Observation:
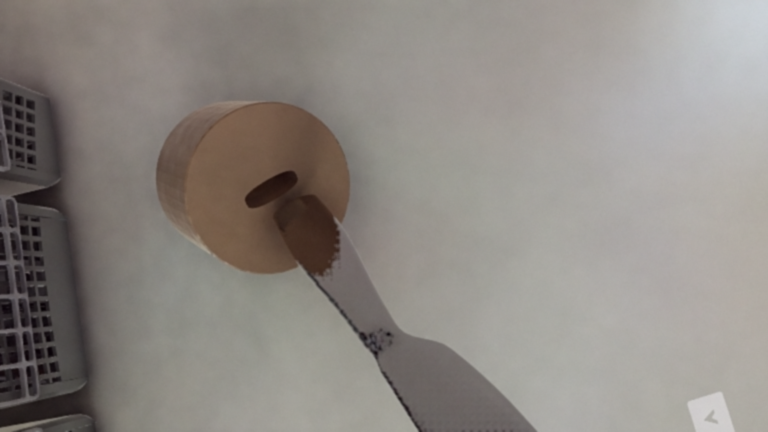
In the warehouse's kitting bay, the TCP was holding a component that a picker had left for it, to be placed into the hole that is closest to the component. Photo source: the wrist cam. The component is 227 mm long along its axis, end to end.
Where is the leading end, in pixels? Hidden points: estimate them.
(293, 205)
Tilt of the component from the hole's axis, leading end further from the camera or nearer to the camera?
further
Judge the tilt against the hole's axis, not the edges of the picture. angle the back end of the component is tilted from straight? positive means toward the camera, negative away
+5°
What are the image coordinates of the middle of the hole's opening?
(271, 189)
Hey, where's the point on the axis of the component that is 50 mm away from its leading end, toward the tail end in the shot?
(325, 252)
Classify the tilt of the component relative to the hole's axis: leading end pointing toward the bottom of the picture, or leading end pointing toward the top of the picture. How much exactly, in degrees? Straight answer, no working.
up, 12 deg
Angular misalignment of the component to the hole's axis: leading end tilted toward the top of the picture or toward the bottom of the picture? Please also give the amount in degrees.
up, 12 deg
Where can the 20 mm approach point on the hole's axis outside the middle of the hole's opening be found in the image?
(290, 195)
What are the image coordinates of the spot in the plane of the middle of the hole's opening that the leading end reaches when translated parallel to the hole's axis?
(290, 204)
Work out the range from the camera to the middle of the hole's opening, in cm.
30.4 cm
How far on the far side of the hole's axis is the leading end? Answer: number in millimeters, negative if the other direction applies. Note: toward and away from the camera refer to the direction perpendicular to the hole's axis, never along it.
9.0
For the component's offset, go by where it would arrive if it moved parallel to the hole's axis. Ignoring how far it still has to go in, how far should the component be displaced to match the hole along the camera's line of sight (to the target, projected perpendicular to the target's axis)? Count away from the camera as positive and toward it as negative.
-9.0 mm
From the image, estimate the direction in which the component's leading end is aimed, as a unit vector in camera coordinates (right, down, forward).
[-0.31, -0.31, 0.90]
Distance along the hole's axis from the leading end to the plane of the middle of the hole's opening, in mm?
3.5 mm
